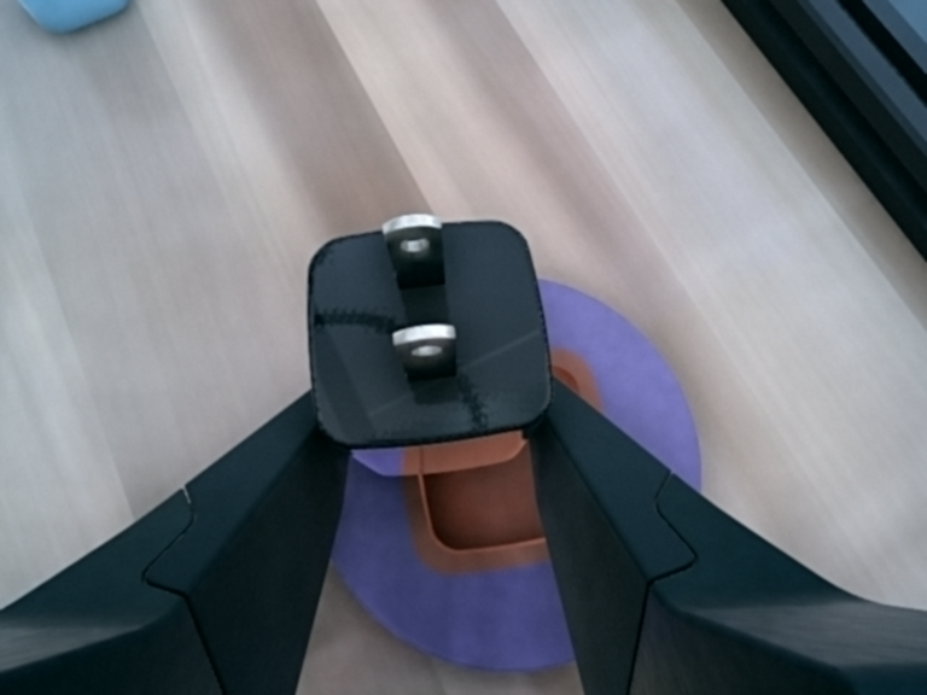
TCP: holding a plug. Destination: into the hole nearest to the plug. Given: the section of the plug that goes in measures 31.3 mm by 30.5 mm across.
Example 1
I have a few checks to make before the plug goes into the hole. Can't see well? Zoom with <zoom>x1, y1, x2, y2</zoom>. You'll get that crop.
<zoom>50, 130, 600, 680</zoom>
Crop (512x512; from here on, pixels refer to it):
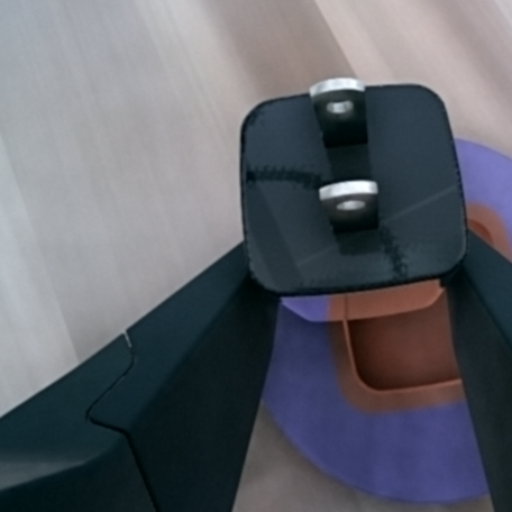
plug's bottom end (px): (362, 243)
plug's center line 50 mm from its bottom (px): (344, 149)
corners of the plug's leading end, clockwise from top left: (281, 182), (426, 166), (448, 308), (291, 327)
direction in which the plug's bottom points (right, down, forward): [0.00, 0.29, 0.96]
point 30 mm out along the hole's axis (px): (438, 284)
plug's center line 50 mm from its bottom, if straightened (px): (346, 159)
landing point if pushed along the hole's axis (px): (362, 247)

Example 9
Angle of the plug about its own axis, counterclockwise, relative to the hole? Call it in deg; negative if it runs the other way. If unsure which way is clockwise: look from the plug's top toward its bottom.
-2

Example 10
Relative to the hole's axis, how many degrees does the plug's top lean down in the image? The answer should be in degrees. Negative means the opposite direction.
-1

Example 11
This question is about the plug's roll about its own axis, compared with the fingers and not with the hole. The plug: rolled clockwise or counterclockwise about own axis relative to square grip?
counterclockwise

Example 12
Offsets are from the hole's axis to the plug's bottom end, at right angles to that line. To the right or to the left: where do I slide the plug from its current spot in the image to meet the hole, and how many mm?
To the right, 13.1 mm

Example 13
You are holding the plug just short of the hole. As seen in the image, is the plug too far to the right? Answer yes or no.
No

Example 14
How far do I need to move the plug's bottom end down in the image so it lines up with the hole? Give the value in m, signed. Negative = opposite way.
0.0116
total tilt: 1°
